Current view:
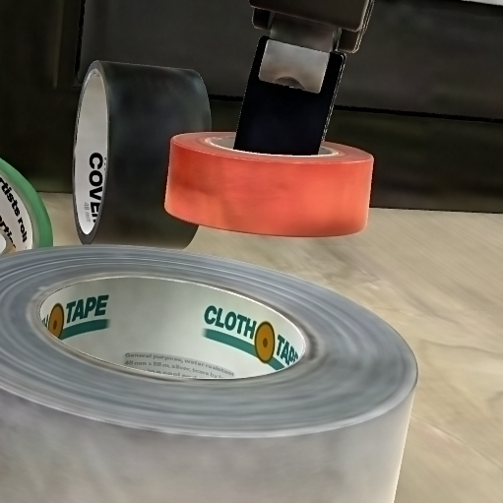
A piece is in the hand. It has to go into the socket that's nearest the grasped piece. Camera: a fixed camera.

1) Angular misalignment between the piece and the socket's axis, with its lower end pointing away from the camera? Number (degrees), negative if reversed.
-5
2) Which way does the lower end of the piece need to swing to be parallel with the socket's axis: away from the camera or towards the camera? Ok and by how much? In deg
5 degrees away
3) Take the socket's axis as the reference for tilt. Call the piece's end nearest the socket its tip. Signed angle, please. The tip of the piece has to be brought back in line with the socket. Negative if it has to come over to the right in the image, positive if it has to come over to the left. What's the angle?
3°
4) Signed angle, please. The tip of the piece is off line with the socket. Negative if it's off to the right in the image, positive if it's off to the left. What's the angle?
-3°
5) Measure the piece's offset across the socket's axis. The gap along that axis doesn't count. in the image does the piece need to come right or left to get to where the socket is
left
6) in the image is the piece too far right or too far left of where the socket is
too far right
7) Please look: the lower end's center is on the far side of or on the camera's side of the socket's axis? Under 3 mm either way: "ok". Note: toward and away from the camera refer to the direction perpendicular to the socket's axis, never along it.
camera's side
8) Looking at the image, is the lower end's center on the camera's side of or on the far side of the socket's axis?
camera's side
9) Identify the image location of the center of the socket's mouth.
[173, 323]
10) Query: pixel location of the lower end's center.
[264, 216]
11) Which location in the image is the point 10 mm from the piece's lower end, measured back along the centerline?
[268, 178]
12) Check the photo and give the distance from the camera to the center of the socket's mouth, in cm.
30.9 cm
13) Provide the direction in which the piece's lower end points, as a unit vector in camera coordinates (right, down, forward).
[-0.09, 0.97, 0.25]
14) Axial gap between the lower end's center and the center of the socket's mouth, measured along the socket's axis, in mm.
38.6 mm
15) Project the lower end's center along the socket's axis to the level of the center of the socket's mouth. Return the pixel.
[243, 349]
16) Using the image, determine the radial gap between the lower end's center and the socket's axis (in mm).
24.0
